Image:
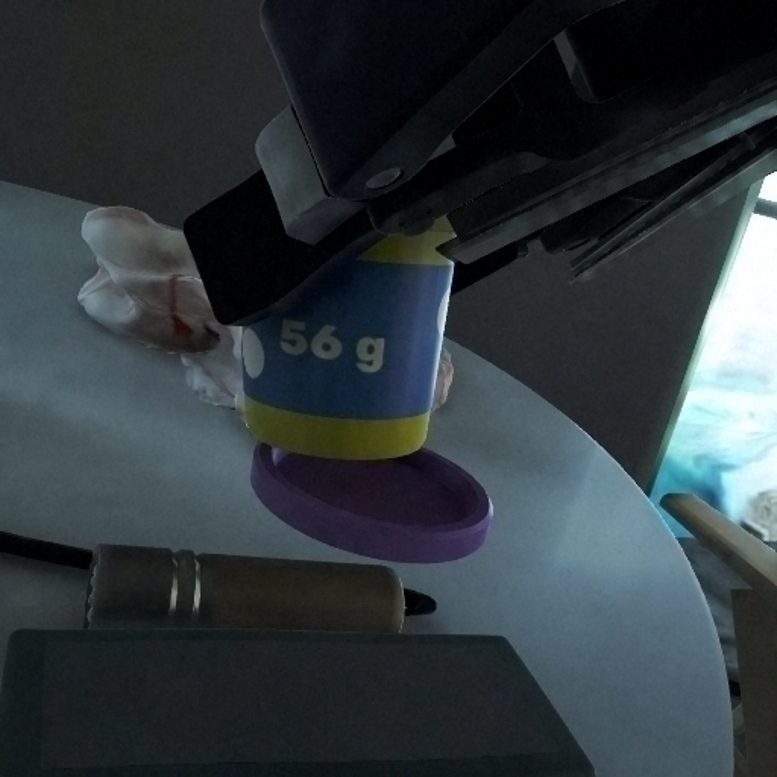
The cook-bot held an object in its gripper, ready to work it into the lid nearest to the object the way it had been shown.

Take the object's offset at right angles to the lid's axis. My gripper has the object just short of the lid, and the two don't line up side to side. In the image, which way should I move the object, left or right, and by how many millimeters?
Right, 10.2 mm
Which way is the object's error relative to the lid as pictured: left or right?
Left
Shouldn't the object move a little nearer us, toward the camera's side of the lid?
Yes
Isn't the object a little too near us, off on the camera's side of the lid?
No
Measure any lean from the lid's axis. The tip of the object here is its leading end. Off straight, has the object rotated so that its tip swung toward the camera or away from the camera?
Toward the camera
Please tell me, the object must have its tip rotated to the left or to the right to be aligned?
To the left.
